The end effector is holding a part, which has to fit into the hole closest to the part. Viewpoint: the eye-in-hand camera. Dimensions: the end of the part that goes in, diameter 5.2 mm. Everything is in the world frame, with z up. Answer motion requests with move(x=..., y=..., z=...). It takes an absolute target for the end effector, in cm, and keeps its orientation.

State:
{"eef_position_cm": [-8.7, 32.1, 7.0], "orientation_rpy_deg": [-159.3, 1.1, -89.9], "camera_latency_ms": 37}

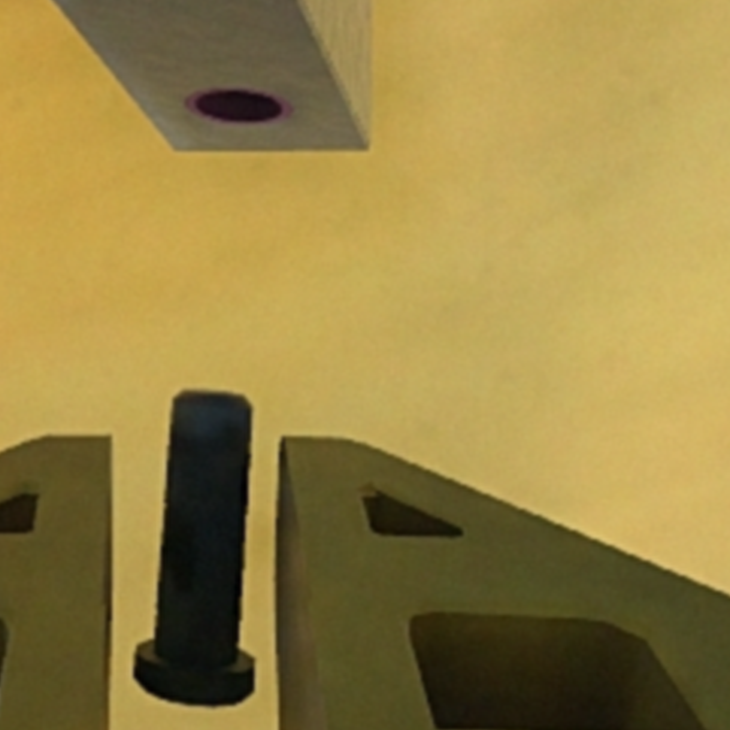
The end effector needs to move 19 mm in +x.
move(x=-6.8, y=32.1, z=7.0)
